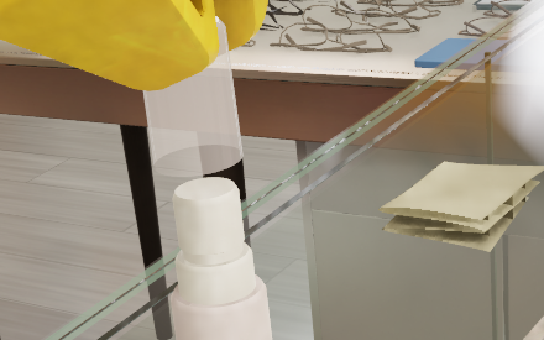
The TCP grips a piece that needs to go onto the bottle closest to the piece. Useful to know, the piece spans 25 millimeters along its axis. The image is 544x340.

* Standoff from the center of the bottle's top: 8.2 mm
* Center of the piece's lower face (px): (198, 160)
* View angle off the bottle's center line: 69°

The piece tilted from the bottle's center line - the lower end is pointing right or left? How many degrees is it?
Right, 1°
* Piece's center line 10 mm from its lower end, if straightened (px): (191, 107)
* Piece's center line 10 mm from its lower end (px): (190, 107)
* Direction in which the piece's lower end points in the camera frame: [0.16, 0.90, 0.41]
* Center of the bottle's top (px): (204, 188)

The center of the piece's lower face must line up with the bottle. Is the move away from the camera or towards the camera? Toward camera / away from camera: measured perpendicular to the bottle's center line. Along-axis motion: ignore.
Away

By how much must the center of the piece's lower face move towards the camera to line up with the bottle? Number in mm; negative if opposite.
-7.2
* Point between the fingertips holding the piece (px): (211, 59)
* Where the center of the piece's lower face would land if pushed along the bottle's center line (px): (203, 202)
